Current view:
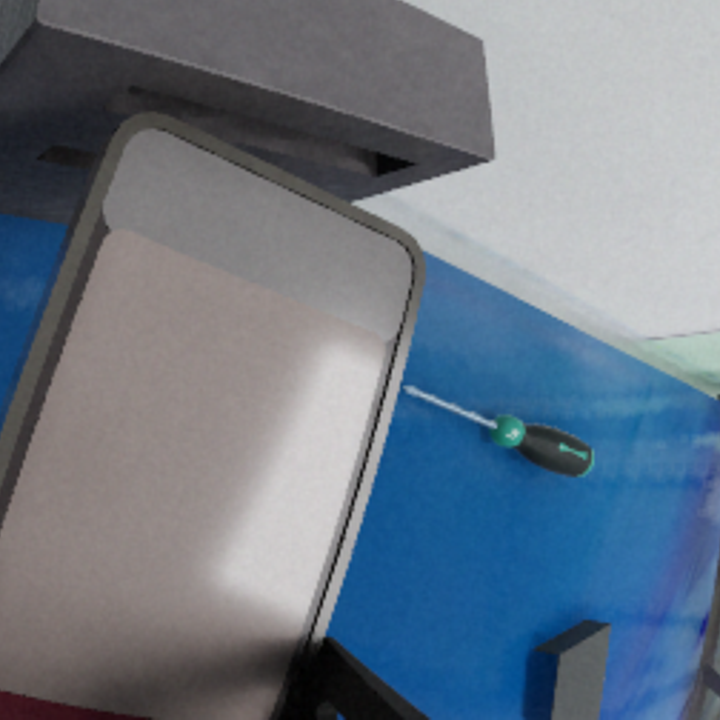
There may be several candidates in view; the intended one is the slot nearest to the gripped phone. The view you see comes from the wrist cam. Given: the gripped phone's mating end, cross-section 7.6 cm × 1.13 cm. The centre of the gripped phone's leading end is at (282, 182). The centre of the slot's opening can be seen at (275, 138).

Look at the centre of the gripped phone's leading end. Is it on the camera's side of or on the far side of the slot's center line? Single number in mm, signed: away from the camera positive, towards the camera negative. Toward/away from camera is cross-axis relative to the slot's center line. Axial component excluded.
-7
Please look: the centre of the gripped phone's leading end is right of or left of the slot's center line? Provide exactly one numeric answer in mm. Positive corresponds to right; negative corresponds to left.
+2
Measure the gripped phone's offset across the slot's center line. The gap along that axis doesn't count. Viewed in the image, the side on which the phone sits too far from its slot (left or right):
Right
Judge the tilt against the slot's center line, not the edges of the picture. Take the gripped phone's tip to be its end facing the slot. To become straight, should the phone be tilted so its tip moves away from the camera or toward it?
It should be tilted so its tip moves toward the camera.
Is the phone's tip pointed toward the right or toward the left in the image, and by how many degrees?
Toward the right, 15°
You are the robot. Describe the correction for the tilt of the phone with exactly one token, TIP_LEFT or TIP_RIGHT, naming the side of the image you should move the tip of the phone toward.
TIP_LEFT
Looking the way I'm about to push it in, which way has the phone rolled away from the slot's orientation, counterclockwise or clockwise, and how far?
Counterclockwise, 9°.
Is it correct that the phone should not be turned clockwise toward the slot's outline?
No
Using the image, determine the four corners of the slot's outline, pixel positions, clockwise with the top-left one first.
(100, 108), (131, 85), (417, 163), (376, 177)
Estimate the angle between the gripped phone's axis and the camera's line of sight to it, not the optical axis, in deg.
69
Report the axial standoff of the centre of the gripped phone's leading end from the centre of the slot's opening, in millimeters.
12
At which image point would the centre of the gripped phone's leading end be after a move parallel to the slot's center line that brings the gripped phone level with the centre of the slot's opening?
(283, 127)
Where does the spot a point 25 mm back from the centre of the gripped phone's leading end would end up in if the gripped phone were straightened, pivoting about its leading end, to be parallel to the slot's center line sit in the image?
(281, 299)
